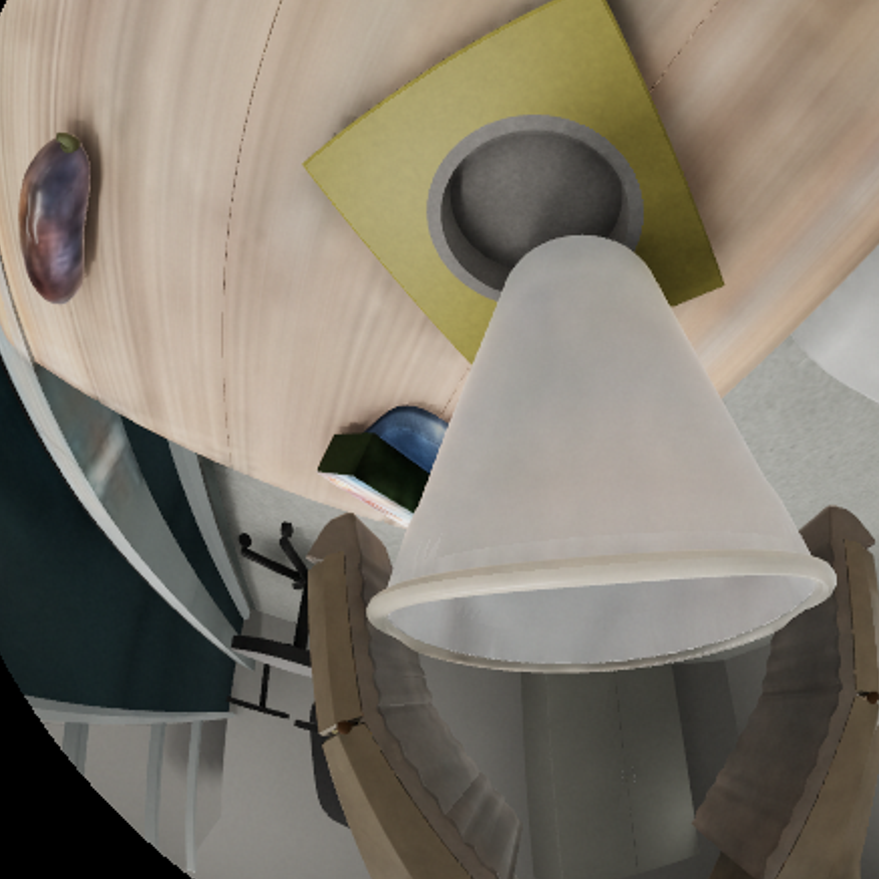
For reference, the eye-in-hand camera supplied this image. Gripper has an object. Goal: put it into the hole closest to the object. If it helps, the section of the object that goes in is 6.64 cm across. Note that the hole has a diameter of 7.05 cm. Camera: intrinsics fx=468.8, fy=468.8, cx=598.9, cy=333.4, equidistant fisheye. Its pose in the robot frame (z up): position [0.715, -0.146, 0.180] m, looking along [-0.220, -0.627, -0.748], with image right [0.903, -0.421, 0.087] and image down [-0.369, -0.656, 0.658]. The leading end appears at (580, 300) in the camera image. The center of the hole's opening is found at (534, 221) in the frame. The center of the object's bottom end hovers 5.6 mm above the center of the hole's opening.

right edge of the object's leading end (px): (655, 298)
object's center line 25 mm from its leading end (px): (583, 342)
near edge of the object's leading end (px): (580, 233)
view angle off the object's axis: 38 deg
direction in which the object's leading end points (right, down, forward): [-0.08, -0.67, 0.74]
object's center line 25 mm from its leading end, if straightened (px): (584, 342)
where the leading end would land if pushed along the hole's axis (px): (579, 292)
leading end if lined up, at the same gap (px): (534, 228)

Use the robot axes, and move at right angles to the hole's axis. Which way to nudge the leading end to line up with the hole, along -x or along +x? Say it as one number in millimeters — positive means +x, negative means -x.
-0.1

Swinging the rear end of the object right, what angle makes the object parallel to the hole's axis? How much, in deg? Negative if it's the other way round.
1

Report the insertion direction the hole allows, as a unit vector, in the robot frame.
[0.00, 0.00, -1.00]

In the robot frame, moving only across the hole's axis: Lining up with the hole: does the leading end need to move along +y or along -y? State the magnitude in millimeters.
37.2 mm +y

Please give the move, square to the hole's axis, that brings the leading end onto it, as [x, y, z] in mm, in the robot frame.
[-0.1, 37.2, 0.0]

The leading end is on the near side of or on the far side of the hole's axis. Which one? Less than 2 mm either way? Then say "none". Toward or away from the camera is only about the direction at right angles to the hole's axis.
far side

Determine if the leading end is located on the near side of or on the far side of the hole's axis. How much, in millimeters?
33.3 mm to the far side
